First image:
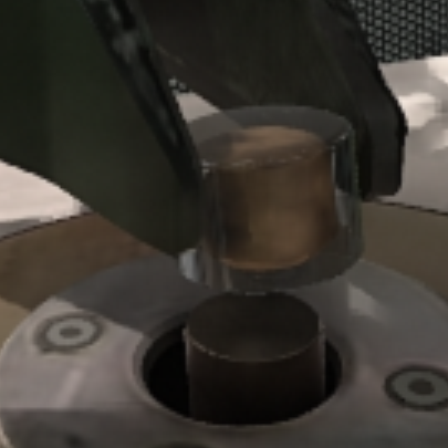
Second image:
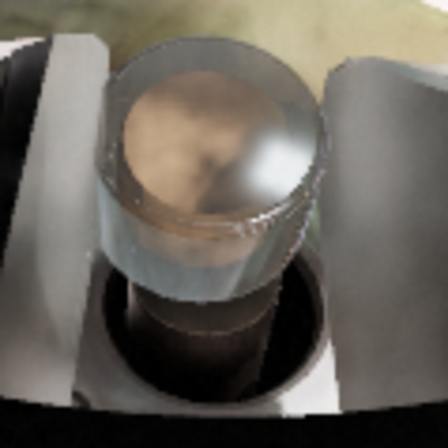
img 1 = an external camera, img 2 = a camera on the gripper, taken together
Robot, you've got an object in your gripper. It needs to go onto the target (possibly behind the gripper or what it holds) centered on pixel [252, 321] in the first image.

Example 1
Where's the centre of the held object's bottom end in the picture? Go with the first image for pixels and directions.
(267, 253)

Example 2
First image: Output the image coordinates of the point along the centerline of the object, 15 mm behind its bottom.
(254, 144)

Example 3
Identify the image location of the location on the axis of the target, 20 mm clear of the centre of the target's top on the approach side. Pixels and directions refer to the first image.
(244, 183)

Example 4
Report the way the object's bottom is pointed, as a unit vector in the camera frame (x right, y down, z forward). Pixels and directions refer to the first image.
[0.14, 0.97, 0.18]

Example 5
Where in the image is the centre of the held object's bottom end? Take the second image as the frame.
(198, 204)

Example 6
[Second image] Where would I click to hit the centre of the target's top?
(205, 267)

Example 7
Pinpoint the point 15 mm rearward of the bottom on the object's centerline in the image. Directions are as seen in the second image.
(208, 137)

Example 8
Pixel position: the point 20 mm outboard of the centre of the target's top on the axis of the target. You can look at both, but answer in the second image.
(218, 174)

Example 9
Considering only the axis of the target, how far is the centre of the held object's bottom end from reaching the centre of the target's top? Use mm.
10.4 mm

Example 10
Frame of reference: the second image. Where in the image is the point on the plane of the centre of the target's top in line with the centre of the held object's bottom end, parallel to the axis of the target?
(193, 251)

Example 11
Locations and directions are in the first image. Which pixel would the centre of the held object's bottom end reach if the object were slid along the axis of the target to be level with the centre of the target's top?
(271, 324)

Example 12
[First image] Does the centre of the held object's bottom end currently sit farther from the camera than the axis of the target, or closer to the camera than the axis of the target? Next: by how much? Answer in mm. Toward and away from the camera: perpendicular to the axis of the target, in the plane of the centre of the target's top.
closer, 1.0 mm

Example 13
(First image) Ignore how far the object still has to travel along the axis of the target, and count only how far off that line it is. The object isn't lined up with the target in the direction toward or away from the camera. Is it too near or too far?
Too near

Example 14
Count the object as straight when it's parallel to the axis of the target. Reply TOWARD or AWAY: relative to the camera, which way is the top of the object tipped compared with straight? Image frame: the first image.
AWAY

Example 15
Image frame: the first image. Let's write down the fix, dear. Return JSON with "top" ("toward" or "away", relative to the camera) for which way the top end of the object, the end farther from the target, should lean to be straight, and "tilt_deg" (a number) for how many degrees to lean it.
{"top": "toward", "tilt_deg": 4.0}

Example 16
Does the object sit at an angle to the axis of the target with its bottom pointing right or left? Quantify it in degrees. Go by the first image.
right, 3.3°
